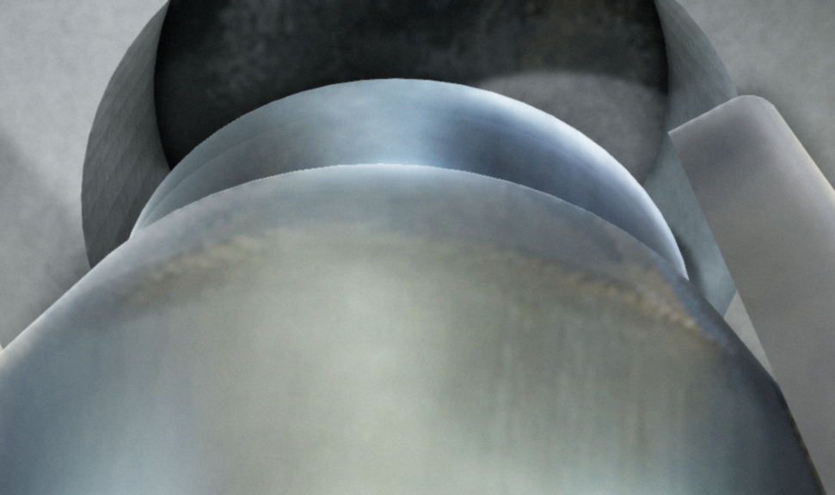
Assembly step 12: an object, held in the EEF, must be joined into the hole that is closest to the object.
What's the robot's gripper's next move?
Tilt the object's rear end 3.2 degrees right, pivoting on its leading end. Move the object 0.002 m right and 0.008 m to the near side. Then push it straight in.
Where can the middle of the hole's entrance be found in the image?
(419, 246)
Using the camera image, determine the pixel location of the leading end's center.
(401, 349)
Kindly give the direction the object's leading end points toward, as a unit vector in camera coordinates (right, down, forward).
[0.05, -0.49, 0.87]
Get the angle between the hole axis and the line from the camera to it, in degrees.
30.4 degrees
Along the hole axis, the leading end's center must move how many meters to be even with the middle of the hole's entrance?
0.003 m
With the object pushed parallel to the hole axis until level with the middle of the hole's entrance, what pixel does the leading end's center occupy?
(401, 330)
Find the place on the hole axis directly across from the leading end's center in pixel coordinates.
(420, 263)
